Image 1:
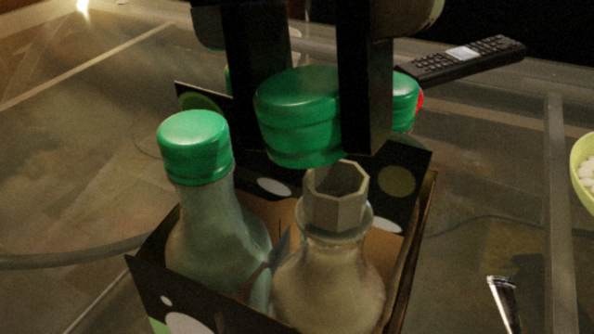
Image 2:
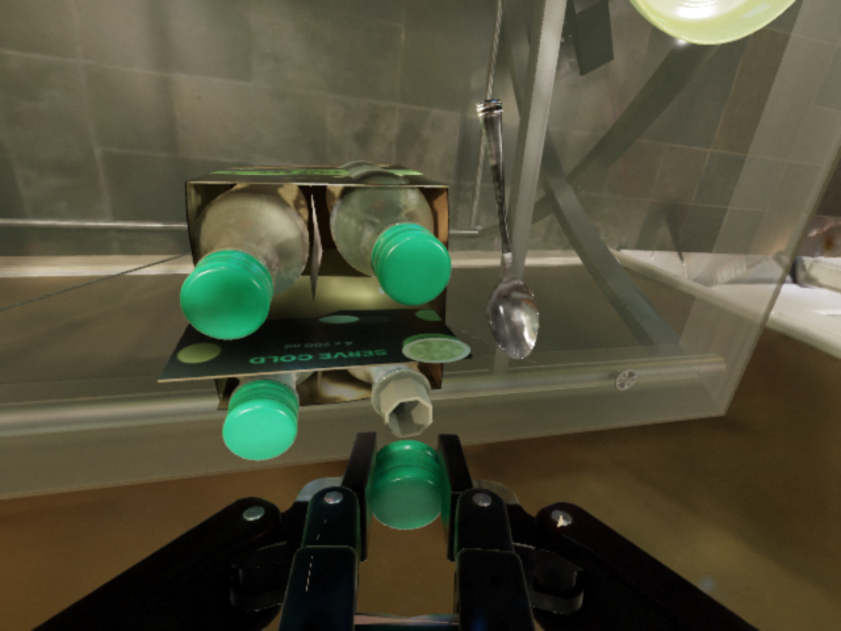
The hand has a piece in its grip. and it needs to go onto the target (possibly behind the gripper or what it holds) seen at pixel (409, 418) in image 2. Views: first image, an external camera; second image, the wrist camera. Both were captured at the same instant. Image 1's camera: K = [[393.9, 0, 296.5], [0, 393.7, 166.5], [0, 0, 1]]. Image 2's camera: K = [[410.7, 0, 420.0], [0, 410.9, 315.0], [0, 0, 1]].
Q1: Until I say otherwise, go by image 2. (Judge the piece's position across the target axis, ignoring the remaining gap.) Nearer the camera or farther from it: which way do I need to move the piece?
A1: Nearer the camera.
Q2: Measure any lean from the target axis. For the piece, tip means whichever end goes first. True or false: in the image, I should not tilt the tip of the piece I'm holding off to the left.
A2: False
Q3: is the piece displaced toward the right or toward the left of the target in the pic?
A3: toward the left
